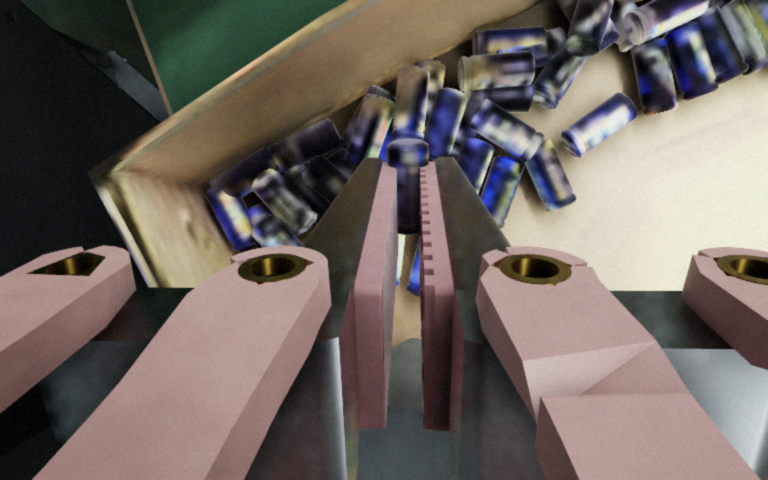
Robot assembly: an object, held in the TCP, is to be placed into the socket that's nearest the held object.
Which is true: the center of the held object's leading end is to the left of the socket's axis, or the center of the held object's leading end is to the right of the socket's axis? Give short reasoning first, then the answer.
Leading end at [409, 229], socket at [447, 388]
Gap along the axis ≈ 32.3 mm
Pushed straight in, it lands at [411, 380]
Its miss has a component of 35.3 px to the left
Scale that way ≈ 4.82 px/mm
Offset = 35.3 / 4.82 = 7.3 mm
=> Left
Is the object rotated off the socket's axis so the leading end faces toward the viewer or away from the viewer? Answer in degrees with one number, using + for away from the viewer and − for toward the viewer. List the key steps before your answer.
If it were straight, the object would be seen about 87° from end-on
It's seen about 69° from end-on
Its rear end leans 87 - 69 = 18° toward the viewer, so its leading end points away from the viewer
=> +18
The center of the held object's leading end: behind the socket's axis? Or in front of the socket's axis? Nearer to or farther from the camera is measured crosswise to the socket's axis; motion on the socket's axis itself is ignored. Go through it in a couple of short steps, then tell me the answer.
Leading end at [409, 229], socket at [447, 388]
Gap along the axis ≈ 32.3 mm
Pushed straight in, it lands at [411, 380]
Its miss has a component of 7.3 px away from the viewer
Scale that way ≈ 1.62 px/mm
Offset = 7.3 / 1.62 = 4.5 mm
=> Behind
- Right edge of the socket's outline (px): [477, 388]
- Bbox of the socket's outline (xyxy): [417, 378, 477, 398]
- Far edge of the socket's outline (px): [446, 378]
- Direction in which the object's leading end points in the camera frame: [0.04, 0.92, 0.38]
